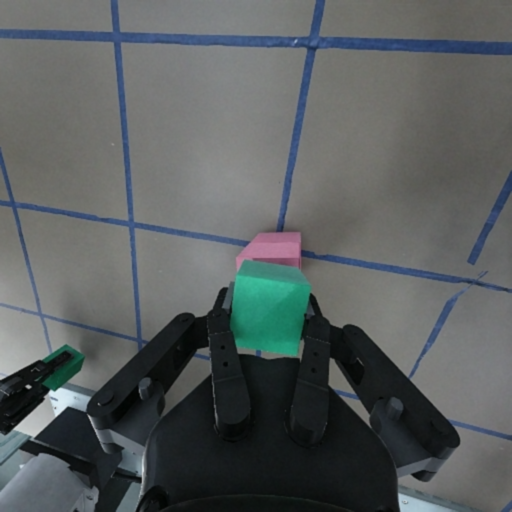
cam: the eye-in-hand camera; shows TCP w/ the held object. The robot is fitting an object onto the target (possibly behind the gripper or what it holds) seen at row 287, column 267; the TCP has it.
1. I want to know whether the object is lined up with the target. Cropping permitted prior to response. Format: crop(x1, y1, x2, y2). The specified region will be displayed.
crop(200, 210, 340, 350)
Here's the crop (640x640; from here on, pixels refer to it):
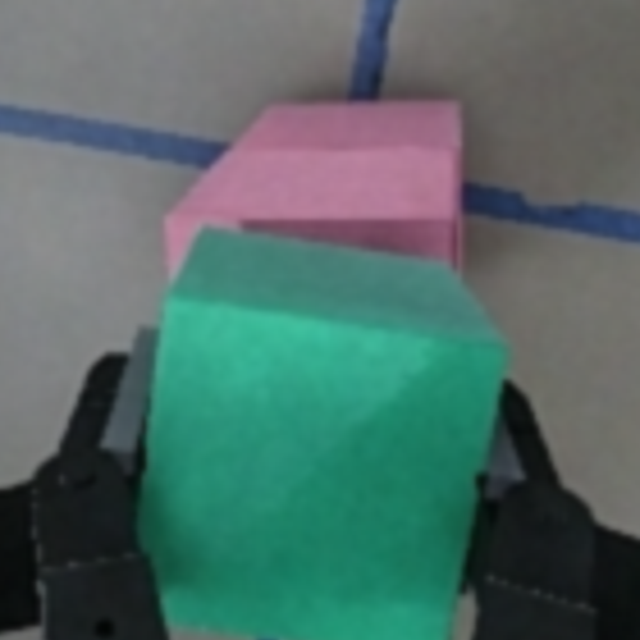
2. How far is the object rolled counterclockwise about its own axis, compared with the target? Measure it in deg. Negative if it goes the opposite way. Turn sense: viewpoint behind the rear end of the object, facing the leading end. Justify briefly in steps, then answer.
Across its leading end, its midline runs from (181,348) to (426,386)
Matched to the target, that would run from (180,370) to (428,364)
So it's rolled about 11° clockwise
Answer: -11
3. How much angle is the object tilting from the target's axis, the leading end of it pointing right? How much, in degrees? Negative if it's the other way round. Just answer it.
-7
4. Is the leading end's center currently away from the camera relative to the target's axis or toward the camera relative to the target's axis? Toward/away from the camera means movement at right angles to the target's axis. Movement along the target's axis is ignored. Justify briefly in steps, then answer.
Leading end at (303,367), target at (309,355)
Gap along the axis ≈ 10.8 mm
Pushed straight on, it lands at (311,343)
Its miss has a component of 12.6 px toward the camera
Scale that way ≈ 4.4 px/mm
Offset = 12.6 / 4.4 = 2.9 mm
Answer: toward
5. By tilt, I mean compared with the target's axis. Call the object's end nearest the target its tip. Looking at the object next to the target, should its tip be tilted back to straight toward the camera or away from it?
Its tip should be tilted back toward the camera.
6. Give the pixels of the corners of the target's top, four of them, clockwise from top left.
(162,216), (455,219), (452,490), (183,473)
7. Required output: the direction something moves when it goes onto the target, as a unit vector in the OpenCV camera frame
[0.19, -0.30, 0.94]
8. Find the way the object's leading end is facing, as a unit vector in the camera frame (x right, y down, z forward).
[0.04, -0.18, 0.98]
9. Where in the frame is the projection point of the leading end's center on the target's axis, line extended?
(301,380)
